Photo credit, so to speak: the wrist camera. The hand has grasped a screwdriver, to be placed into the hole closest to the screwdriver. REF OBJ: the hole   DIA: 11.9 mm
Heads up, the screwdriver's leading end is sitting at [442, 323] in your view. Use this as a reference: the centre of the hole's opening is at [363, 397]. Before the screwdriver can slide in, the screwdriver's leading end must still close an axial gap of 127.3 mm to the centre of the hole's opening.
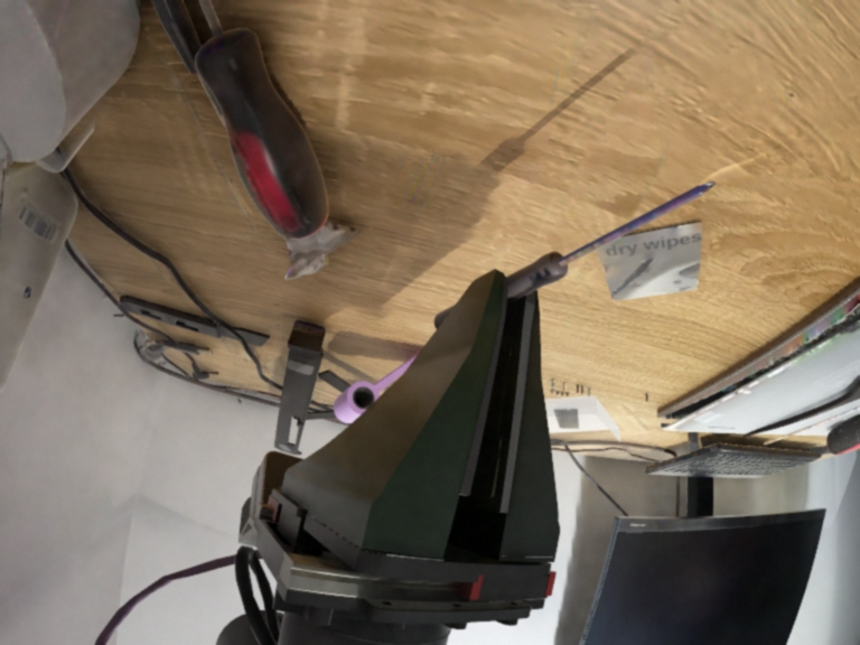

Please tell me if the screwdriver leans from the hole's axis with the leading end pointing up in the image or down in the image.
up

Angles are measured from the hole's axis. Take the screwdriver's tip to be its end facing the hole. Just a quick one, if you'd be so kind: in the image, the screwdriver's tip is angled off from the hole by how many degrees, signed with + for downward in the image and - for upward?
-2°

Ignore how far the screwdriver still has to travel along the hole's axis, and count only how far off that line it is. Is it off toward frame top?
Yes

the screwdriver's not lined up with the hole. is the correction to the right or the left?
to the right
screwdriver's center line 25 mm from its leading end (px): [485, 301]
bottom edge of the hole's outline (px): [363, 407]
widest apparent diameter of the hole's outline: 19 px
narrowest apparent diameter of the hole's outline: 18 px
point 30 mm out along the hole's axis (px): [378, 388]
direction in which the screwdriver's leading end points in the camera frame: [-0.53, 0.28, 0.80]
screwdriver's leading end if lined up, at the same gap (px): [459, 332]
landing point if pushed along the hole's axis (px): [352, 393]
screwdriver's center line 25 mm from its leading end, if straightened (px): [476, 297]
